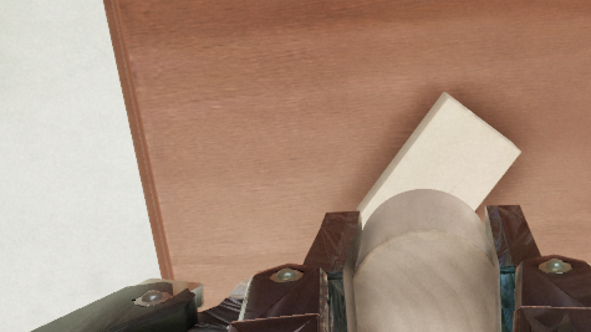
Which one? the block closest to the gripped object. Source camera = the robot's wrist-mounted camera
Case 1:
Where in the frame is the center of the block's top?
[426, 201]

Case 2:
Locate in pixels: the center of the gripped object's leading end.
[423, 250]

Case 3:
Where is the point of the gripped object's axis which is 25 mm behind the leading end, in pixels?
[424, 294]

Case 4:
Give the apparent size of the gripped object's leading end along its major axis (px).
129 px

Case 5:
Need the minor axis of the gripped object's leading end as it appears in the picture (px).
120 px

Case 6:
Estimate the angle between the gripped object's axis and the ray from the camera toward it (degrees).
20°

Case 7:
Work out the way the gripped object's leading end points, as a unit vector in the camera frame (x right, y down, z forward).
[0.01, -0.29, 0.96]

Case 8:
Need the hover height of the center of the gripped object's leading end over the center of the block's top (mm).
64.8 mm

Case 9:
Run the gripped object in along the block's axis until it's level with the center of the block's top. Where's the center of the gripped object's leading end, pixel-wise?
[407, 178]

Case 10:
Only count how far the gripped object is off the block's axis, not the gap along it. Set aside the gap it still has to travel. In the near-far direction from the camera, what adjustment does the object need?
Move it farther from the camera.

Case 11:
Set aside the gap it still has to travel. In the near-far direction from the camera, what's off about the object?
It's too near the camera.

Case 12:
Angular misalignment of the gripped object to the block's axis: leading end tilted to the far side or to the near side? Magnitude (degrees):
Far side, 1°

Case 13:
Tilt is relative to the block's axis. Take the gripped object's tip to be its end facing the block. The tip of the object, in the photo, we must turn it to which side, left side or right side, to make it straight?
left

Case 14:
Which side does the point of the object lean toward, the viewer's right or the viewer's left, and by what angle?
The viewer's right, 4°
